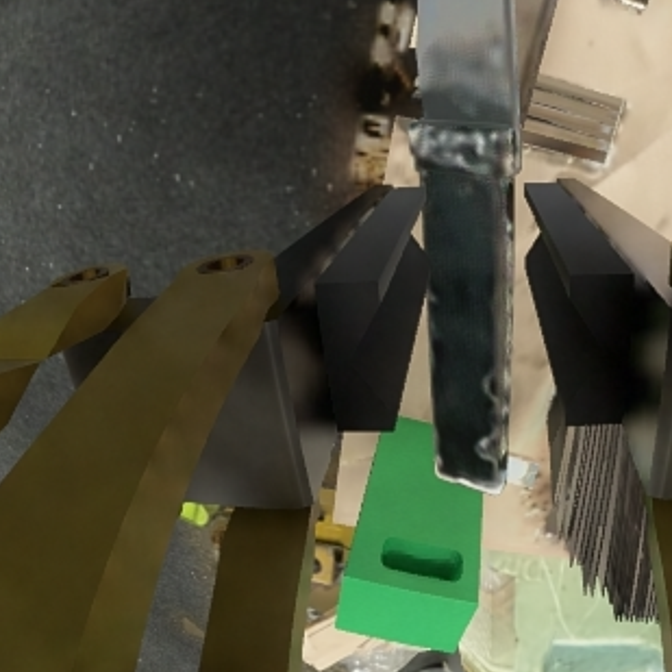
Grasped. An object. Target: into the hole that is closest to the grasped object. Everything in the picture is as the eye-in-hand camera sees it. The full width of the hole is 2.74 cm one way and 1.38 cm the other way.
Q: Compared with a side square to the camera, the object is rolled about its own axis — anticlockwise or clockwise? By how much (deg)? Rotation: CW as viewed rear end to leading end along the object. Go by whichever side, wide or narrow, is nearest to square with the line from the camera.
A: Clockwise, 27 degrees

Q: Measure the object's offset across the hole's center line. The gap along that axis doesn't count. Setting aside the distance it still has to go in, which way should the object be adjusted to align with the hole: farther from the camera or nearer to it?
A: Nearer

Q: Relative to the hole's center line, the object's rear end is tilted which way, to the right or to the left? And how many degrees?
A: Left, 15 degrees

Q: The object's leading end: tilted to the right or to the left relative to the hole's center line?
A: Right

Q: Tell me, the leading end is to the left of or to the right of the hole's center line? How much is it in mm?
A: Right, 6.2 mm

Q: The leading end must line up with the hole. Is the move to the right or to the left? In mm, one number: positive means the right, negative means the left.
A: -6.2

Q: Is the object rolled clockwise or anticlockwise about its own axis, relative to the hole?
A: Clockwise

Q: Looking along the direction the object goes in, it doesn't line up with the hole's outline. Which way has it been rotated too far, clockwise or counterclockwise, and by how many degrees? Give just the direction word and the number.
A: clockwise 24

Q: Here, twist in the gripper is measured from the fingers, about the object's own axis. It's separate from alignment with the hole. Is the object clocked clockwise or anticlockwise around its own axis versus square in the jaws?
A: Clockwise

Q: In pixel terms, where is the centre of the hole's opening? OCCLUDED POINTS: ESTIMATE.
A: (422, 559)

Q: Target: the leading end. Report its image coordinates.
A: (471, 482)

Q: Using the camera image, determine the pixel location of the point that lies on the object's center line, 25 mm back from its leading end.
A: (470, 415)

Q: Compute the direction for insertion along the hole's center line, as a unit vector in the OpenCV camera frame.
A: [-0.24, 0.84, 0.48]

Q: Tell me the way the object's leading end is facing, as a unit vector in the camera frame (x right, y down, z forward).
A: [0.02, 0.88, 0.47]

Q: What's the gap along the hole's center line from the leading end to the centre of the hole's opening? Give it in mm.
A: 36.4 mm

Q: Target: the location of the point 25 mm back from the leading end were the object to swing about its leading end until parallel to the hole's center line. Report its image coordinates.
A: (494, 418)

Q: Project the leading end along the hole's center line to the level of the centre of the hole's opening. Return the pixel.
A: (444, 554)
